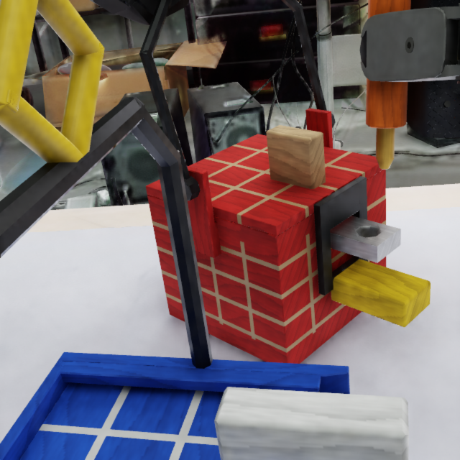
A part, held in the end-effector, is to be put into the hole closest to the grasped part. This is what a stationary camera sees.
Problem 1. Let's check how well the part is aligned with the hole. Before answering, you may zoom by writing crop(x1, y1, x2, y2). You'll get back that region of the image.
crop(250, 100, 440, 290)
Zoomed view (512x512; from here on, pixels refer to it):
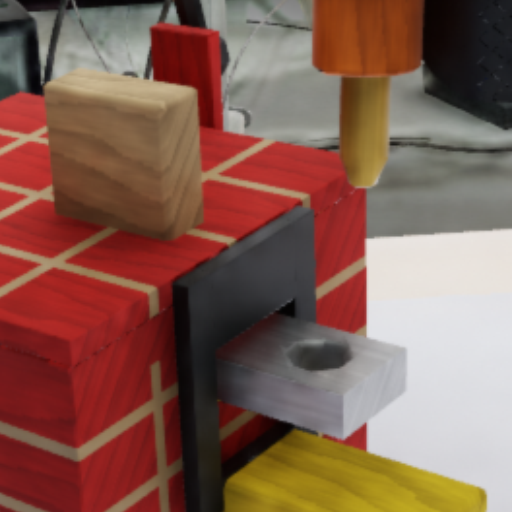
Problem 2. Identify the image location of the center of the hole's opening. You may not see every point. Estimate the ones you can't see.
[318, 354]
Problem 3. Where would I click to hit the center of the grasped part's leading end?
[362, 186]
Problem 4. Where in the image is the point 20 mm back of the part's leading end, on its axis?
[367, 33]
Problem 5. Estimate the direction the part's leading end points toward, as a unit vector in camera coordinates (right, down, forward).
[0.03, 0.97, 0.26]
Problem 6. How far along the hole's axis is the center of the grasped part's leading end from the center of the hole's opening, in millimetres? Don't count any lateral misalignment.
23 mm
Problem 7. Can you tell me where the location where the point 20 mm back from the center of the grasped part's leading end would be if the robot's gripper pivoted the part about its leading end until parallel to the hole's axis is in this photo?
[361, 40]
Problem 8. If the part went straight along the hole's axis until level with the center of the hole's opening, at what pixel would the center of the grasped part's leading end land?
[363, 337]
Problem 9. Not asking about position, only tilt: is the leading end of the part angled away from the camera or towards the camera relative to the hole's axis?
Towards
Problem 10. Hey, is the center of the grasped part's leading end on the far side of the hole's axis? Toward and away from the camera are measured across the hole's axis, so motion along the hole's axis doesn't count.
Yes
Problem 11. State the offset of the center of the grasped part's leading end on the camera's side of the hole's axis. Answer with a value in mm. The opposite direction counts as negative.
-5
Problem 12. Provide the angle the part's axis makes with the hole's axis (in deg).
13°
